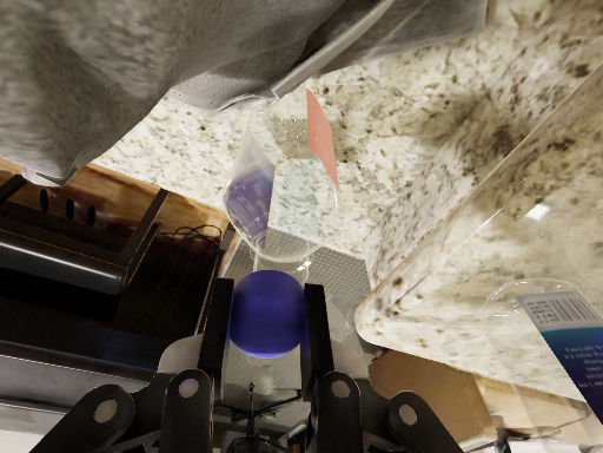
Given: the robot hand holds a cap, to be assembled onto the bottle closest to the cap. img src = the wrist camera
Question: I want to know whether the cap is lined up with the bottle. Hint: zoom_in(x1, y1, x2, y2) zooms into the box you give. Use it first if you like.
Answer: zoom_in(190, 250, 340, 400)
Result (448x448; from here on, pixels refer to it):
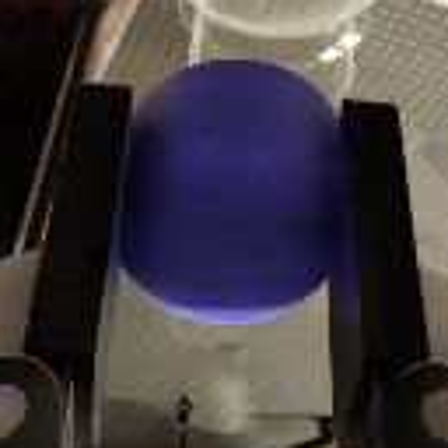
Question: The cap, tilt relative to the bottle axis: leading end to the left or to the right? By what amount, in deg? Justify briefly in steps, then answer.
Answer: Leading end at (236, 147)
20 mm back along its center line: (229, 252)
If it were straight, that would be at (224, 276)
The difference has a component of 3.0 px to the right
At about 7.88 px/mm, that's 3.0 / 7.88 = 0.4 mm
Its tail end leans asin(0.4 / 20) = 1° that way, so its leading end points to the left
Answer: 1 deg left
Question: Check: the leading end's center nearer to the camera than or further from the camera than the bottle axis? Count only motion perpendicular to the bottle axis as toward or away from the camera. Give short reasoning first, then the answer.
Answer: Leading end at (236, 147), bottle at (271, 72)
Gap along the axis ≈ 12.4 mm
Pushed straight on, it lands at (242, 81)
Its miss has a component of 10.2 px further from the camera
Scale that way ≈ 4.3 px/mm
Offset = 10.2 / 4.3 = 2.4 mm
Answer: further
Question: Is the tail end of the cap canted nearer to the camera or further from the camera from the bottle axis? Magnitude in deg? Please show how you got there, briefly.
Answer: Leading end at (236, 147)
20 mm back along its center line: (229, 252)
If it were straight, that would be at (224, 276)
The difference has a component of 20.1 px nearer to the camera
At about 4.19 px/mm, that's 20.1 / 4.19 = 4.8 mm
Its tail end leans asin(4.8 / 20) = 14° that way, so its leading end points further from the camera
Answer: 14 deg nearer
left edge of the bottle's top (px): (187, 67)
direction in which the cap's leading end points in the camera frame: [-0.05, -0.45, 0.89]
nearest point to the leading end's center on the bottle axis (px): (267, 139)
